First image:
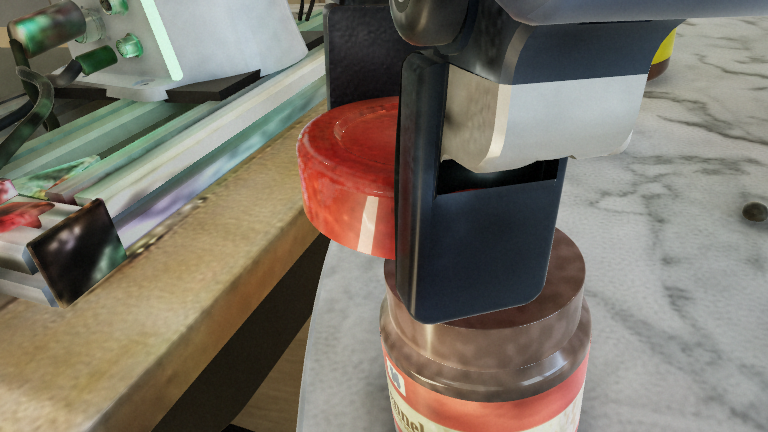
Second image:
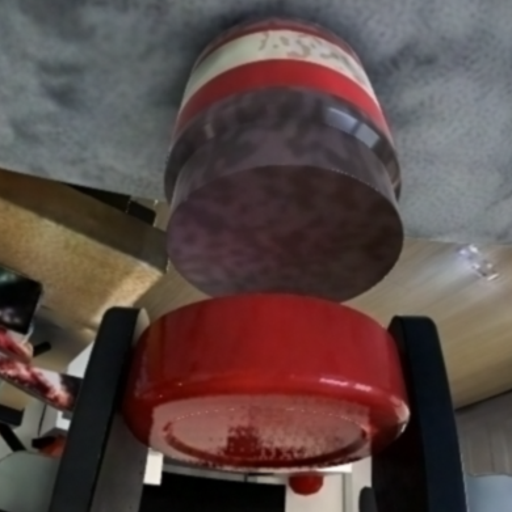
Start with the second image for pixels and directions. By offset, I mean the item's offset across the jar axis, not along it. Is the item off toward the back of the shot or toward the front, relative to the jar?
Toward the back

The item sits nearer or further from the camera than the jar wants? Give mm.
Further, 10.5 mm.

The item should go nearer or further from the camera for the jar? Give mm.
Nearer, 10.5 mm.

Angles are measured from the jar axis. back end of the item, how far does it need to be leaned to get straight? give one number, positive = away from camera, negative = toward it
+6.7°

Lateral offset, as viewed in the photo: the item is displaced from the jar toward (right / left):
Left

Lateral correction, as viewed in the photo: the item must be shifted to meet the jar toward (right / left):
Right
